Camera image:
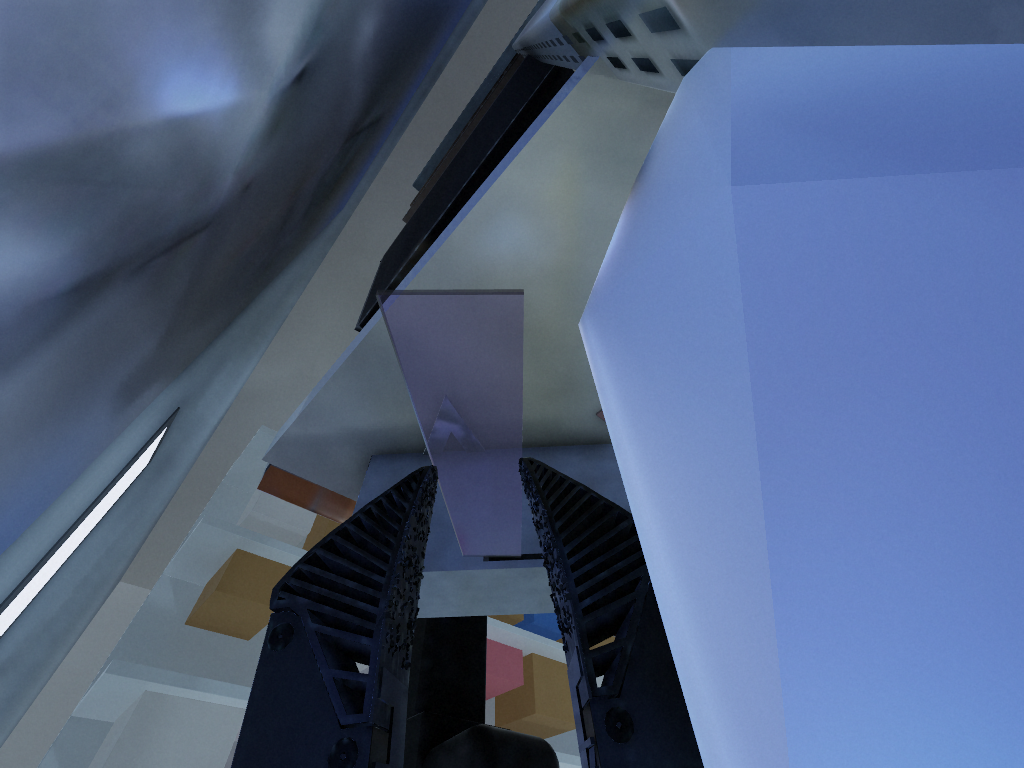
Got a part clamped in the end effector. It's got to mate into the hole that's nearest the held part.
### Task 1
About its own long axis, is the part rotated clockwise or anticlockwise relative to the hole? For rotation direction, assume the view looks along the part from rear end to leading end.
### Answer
clockwise
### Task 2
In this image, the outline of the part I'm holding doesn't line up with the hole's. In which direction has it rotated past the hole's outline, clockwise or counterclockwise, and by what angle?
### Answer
Clockwise, 1.9°.
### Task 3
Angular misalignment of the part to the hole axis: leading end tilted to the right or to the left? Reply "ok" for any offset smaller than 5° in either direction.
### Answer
ok
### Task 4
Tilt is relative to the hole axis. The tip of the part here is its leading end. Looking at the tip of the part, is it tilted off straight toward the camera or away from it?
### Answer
Away
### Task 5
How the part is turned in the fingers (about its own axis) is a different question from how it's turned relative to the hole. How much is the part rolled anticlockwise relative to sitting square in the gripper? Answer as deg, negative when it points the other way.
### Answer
-5.9
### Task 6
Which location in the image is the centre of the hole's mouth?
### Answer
(517, 557)
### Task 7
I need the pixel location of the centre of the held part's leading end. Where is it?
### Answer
(492, 555)
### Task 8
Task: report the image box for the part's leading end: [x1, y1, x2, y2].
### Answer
[463, 553, 521, 557]
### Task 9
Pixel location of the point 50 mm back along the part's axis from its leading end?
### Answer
(485, 515)
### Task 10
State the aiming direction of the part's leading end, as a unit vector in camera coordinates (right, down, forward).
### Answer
[0.01, 0.63, 0.78]
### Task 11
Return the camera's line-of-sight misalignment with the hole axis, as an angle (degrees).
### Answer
29.8°
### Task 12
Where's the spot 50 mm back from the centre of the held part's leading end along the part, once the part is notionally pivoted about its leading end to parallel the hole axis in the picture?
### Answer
(481, 489)
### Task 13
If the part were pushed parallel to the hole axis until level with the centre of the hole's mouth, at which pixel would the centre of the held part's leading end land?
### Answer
(492, 558)
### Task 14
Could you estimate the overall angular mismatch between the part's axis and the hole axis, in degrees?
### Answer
13.4°
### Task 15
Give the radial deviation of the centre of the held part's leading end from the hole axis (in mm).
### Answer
12 mm
